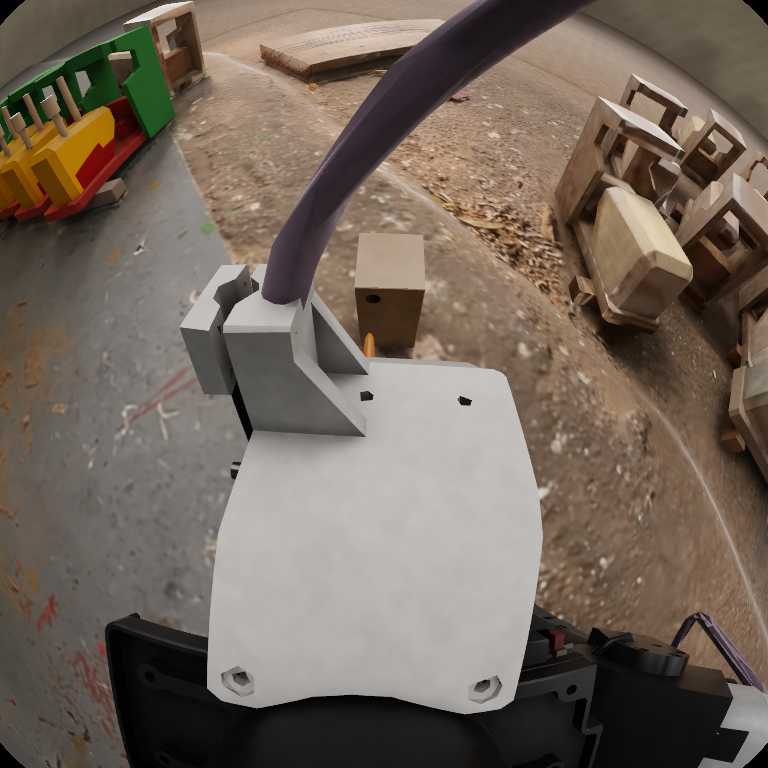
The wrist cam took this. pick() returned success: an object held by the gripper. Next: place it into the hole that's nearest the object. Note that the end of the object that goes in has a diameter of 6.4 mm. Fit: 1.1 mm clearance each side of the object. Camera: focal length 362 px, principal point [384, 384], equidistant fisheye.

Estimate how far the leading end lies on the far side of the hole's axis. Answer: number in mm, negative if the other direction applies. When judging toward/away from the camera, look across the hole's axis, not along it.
2.1
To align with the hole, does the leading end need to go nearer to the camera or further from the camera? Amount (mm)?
Nearer, 2.1 mm
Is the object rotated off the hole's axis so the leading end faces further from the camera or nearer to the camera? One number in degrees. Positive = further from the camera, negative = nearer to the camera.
7.1
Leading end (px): [369, 334]
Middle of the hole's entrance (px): [373, 299]
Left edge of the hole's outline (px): [365, 298]
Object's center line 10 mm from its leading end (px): [369, 350]
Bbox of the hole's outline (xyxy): [365, 294, 380, 303]
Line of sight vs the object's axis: 54.9°
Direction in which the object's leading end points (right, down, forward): [0.01, -0.89, 0.46]
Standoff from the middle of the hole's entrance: 21.2 mm
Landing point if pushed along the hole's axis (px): [371, 301]
